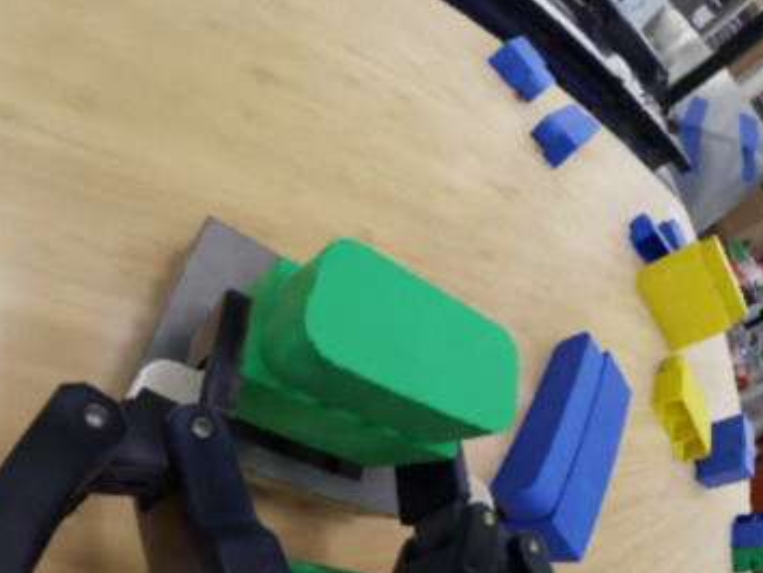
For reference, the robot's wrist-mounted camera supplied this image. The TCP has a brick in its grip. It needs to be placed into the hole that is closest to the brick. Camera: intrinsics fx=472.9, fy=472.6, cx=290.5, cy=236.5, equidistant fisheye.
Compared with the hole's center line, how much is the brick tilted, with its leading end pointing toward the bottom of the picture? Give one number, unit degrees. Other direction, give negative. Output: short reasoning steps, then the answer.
Leading end at [302, 391]
50 mm back along its center line: [408, 352]
If it were straight, that would be at [410, 353]
The difference has a component of 1.7 px toward the top of the picture
At about 4.41 px/mm, that's 1.7 / 4.41 = 0.4 mm
Its tail end leans asin(0.4 / 50) = 0° that way
Answer: 0
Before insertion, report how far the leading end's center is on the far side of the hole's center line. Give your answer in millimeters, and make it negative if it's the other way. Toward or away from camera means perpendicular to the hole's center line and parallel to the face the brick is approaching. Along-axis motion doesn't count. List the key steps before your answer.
Leading end at [302, 391], hole at [289, 402]
Gap along the axis ≈ 3.2 mm
Pushed straight in, it lands at [297, 393]
Its miss has a component of 10.2 px to the far side
Scale that way ≈ 2.8 px/mm
Offset = 10.2 / 2.8 = 3.6 mm
Answer: 3.6
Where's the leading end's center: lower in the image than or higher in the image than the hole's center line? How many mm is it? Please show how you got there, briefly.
Leading end at [302, 391], hole at [289, 402]
Gap along the axis ≈ 3.2 mm
Pushed straight in, it lands at [297, 393]
Its miss has a component of 7.0 px toward the top of the picture
Scale that way ≈ 3.17 px/mm
Offset = 7.0 / 3.17 = 2.2 mm
Answer: Higher, 2.2 mm
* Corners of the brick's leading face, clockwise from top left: [227, 304], [390, 382], [371, 468], [191, 397]
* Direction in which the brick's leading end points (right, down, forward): [-0.46, 0.44, 0.78]
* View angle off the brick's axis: 30°
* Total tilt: 1°
